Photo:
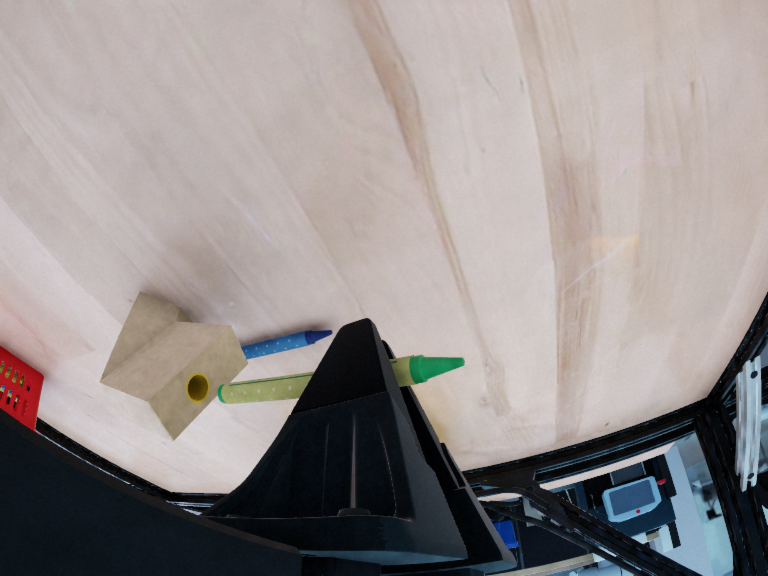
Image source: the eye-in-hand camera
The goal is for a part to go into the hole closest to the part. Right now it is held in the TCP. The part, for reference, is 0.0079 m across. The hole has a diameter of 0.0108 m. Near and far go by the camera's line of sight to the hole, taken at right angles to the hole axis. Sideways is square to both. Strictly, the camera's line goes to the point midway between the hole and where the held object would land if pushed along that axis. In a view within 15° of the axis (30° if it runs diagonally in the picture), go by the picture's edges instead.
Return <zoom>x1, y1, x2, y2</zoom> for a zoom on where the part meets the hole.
<zoom>160, 340, 300, 480</zoom>
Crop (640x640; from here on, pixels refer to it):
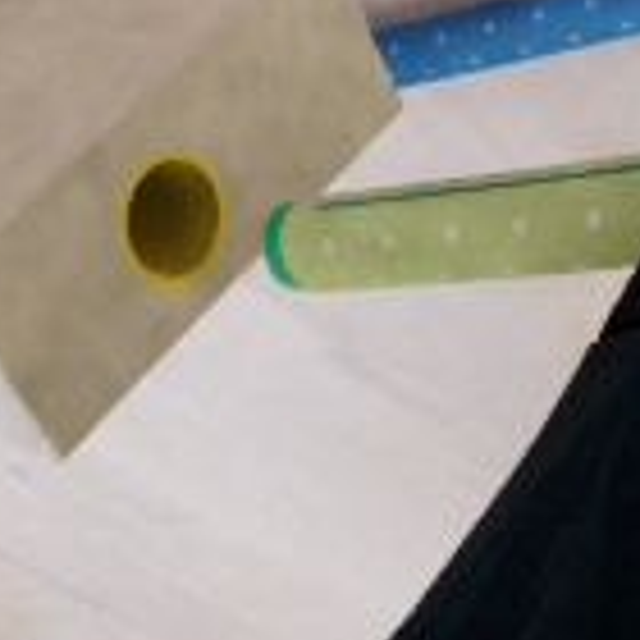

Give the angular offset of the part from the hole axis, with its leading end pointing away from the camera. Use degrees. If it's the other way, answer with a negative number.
4

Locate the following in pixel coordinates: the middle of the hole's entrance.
[174, 219]

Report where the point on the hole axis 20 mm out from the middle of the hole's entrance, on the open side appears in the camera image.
[322, 254]

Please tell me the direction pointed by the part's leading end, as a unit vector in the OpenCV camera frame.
[-0.88, 0.23, 0.41]

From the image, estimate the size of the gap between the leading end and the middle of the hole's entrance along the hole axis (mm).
16.5 mm

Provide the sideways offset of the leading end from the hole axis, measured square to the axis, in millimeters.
0.1 mm
